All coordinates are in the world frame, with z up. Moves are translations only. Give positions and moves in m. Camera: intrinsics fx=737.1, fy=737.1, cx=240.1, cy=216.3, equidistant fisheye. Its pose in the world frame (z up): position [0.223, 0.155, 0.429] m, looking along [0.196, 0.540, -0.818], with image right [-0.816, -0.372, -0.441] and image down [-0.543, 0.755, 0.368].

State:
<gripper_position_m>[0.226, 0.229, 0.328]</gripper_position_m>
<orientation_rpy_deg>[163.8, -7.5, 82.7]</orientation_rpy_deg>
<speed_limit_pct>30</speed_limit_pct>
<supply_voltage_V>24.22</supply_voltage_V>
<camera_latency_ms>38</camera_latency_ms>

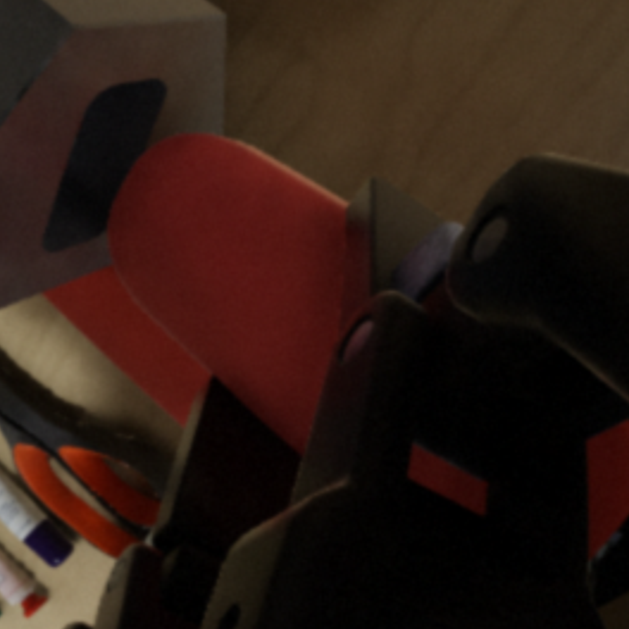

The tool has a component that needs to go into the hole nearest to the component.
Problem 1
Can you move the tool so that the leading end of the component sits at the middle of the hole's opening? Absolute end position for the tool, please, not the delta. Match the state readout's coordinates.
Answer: [0.231, 0.225, 0.337]
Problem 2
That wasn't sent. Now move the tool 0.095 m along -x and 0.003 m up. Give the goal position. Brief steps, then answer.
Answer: Now at [0.226, 0.229, 0.328]
Move by [-0.095, 0.000, 0.003]
x: 0.226 - 0.095 = 0.131
y: 0.229 + 0.000 = 0.229
z: 0.328 + 0.003 = 0.331
=> [0.131, 0.229, 0.331]
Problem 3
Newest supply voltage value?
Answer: 24.22 V
